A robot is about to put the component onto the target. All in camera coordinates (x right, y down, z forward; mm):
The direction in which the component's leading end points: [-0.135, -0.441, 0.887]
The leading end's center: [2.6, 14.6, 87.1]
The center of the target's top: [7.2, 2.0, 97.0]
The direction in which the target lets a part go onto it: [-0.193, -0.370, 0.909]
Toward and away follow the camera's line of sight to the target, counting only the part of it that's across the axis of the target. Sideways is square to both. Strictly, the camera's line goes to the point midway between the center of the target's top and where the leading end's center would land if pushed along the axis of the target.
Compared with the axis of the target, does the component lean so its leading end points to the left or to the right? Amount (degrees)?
Right, 5°
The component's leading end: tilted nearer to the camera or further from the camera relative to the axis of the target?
Nearer
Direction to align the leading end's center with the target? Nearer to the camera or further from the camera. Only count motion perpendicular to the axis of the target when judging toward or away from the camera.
Nearer
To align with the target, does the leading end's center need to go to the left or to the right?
Right
